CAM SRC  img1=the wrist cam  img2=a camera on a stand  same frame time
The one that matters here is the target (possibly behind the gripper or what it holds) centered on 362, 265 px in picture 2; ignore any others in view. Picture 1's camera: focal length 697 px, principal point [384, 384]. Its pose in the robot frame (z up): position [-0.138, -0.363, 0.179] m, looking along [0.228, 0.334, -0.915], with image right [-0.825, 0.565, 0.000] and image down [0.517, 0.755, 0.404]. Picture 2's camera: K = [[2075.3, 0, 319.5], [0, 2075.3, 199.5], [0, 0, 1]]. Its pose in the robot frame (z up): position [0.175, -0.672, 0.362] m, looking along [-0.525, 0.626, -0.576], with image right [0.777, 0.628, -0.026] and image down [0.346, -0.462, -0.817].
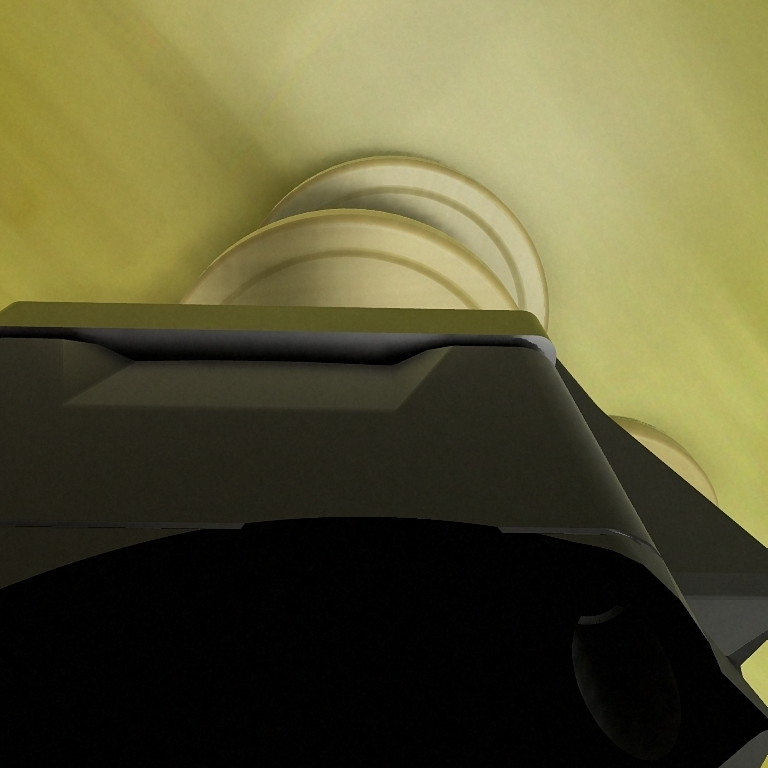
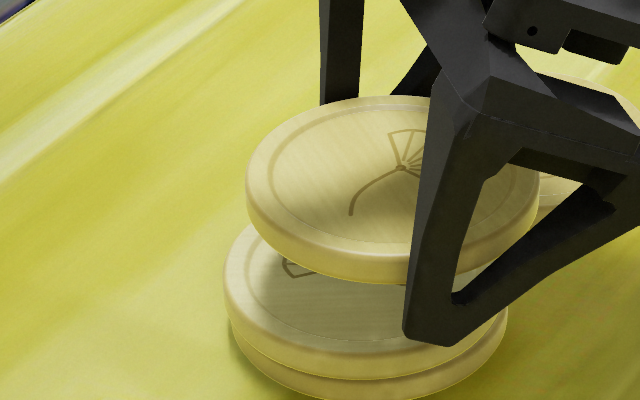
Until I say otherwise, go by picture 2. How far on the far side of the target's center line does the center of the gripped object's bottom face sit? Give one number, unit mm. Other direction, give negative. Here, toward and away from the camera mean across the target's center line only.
-6.4

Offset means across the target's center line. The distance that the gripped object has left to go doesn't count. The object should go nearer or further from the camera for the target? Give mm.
Further, 6.4 mm.

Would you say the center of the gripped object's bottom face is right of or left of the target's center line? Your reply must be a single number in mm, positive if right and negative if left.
8.2

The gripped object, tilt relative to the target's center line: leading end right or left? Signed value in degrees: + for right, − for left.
0

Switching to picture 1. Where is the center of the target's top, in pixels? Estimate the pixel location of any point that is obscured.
[390, 325]

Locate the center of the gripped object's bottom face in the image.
[351, 392]

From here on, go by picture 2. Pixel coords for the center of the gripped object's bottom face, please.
[392, 199]

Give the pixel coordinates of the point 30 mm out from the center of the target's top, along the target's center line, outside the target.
[360, 175]

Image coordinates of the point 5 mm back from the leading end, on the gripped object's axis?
[391, 184]

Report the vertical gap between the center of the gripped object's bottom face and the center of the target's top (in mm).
26.6 mm

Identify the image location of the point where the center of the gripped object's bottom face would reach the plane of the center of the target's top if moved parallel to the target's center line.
[392, 279]

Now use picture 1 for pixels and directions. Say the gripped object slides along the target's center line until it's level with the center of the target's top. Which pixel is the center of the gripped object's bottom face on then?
[355, 347]

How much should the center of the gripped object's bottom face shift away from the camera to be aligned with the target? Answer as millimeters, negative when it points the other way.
-6.2
